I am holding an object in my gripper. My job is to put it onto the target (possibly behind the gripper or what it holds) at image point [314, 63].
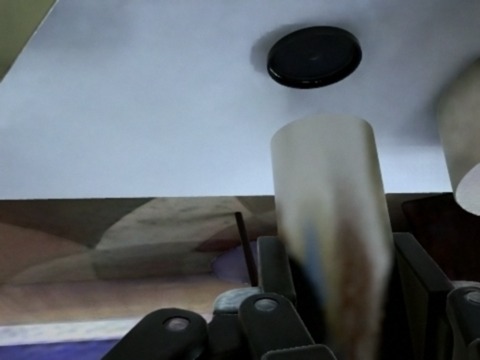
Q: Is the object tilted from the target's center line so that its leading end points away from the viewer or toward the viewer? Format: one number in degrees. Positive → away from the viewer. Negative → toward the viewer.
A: 2
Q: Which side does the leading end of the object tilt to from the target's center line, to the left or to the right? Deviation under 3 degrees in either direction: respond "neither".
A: neither
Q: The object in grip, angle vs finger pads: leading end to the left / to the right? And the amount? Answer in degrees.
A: 1 degree left
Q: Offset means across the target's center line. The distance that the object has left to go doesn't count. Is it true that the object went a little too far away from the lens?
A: No
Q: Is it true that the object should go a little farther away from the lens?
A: Yes
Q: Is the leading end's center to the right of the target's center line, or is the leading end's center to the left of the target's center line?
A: Left
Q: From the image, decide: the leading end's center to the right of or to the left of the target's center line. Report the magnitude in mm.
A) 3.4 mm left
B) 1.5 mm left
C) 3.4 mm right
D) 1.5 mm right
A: B
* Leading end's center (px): (321, 140)
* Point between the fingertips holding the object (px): (333, 263)
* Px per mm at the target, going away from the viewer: 1.7
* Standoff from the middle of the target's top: 35.1 mm
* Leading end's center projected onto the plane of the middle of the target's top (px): (307, 47)
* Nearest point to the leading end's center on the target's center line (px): (328, 153)
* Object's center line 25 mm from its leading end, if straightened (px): (332, 217)
